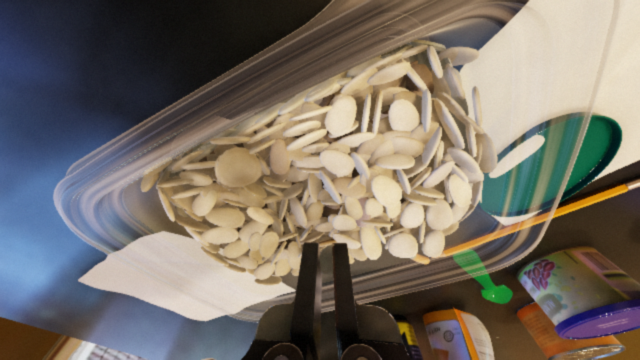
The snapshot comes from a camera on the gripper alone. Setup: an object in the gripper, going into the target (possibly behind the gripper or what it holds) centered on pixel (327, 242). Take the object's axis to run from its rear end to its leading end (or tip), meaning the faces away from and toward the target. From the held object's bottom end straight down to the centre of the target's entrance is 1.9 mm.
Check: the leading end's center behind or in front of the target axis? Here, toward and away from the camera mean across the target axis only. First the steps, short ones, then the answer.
Leading end at [330, 258], target at [327, 242]
Gap along the axis ≈ 1.9 mm
Pushed straight in, it lands at [329, 254]
Its miss has a component of 11.5 px away from the viewer
Scale that way ≈ 1.28 px/mm
Offset = 11.5 / 1.28 = 9.0 mm
So: behind
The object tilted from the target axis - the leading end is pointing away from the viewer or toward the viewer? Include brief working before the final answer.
If it were straight, the object would be seen about 58° from end-on
It's seen about 52° from end-on
Its rear end leans 58 - 52 = 6° toward the viewer, so its leading end points away from the viewer
So: away
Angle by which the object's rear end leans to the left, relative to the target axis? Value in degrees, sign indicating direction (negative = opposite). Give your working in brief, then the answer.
Leading end at [330, 258]
10 mm back along its center line: [332, 277]
If it were straight, that would be at [332, 279]
The difference has a component of 0.2 px to the right
At about 2.35 px/mm, that's 0.2 / 2.35 = 0.1 mm
Its rear end leans asin(0.1 / 10) = 1° that way, so its leading end points to the left
So: -1
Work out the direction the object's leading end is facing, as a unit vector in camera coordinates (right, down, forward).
[-0.04, -0.51, 0.86]
